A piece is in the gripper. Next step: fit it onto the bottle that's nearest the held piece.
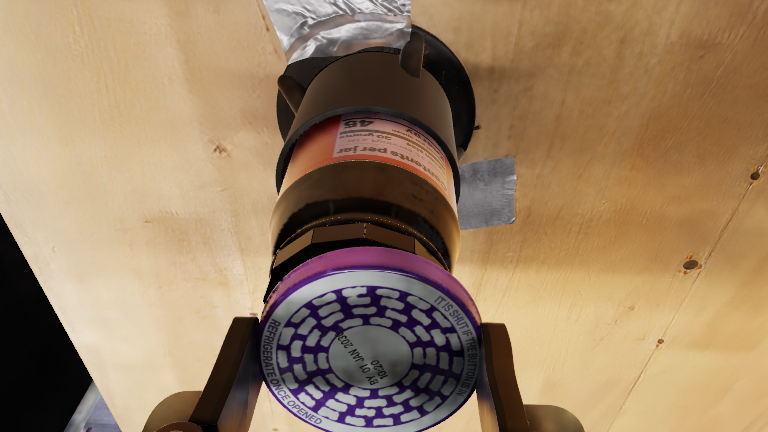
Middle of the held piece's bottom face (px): (371, 341)
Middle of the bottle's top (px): (357, 309)
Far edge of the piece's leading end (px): (364, 419)
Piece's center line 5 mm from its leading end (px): (370, 353)
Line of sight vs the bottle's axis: 48 deg
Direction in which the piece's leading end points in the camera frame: [0.02, -0.45, 0.89]
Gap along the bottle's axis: 0.0128 m
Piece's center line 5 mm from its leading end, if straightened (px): (370, 355)
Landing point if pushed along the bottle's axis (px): (373, 309)

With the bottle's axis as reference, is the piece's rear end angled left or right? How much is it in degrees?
Left, 1 deg

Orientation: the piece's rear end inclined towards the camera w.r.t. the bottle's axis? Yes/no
Yes

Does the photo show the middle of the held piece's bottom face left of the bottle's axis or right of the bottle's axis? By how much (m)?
Right, 0.0052 m

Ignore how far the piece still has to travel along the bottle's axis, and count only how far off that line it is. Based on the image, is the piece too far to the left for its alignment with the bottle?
No
